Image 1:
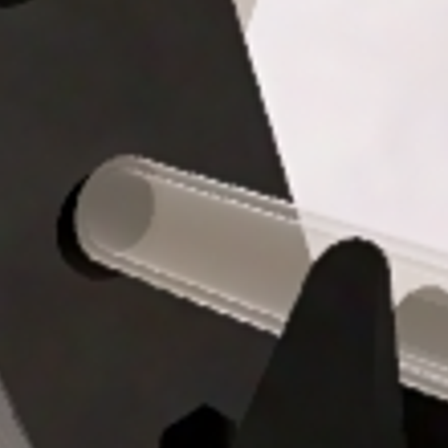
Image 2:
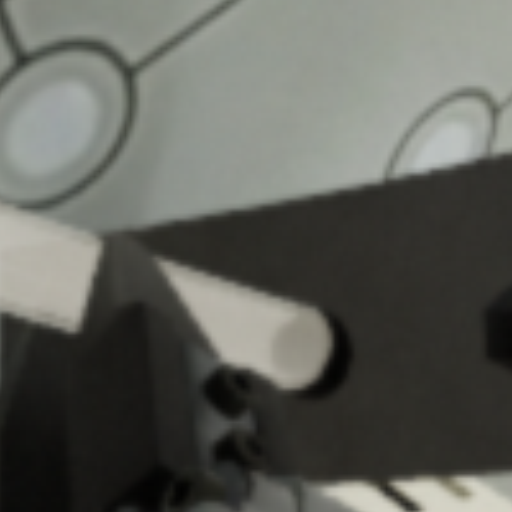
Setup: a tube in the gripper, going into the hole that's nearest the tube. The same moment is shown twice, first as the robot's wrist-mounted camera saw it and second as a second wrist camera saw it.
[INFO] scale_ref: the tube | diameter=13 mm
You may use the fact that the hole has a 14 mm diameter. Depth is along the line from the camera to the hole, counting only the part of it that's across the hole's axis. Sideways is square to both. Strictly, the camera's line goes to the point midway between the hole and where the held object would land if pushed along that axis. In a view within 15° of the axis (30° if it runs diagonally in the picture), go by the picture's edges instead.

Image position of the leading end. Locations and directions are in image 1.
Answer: (120, 210)

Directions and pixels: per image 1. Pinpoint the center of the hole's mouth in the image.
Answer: (109, 223)

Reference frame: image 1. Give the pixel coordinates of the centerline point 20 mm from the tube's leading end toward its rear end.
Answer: (236, 251)

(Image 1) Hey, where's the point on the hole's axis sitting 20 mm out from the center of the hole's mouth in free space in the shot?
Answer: (200, 277)

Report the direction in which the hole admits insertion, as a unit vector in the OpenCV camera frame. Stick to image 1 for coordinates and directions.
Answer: [-0.57, -0.22, 0.79]

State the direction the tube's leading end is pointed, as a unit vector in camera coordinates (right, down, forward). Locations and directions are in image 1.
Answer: [-0.68, -0.16, 0.72]

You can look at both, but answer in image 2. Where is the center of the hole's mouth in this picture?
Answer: (314, 355)

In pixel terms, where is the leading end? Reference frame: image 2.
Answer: (296, 348)

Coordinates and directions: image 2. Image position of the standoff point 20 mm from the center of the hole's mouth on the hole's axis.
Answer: (224, 349)

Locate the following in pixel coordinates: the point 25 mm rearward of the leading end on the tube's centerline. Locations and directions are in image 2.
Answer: (183, 315)

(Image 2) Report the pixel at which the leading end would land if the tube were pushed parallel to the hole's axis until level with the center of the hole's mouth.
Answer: (304, 348)

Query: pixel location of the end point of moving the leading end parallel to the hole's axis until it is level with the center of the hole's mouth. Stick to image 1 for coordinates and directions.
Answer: (112, 206)

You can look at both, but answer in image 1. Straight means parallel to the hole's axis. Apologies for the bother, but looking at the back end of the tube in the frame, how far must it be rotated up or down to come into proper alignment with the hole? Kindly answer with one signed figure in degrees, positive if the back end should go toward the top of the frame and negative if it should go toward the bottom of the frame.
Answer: -6°

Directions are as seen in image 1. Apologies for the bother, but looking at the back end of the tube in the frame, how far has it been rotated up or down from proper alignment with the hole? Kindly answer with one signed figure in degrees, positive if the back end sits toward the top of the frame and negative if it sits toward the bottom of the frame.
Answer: +6°

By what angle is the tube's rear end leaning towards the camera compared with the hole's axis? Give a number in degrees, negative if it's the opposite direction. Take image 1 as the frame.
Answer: -5

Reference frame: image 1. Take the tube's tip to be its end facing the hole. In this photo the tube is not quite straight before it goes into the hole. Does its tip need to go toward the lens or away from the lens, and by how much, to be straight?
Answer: Away from the lens, 5°

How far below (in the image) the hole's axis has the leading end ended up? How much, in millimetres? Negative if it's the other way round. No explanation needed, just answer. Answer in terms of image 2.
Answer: -0.9

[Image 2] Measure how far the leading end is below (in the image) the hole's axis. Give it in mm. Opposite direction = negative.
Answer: -0.9
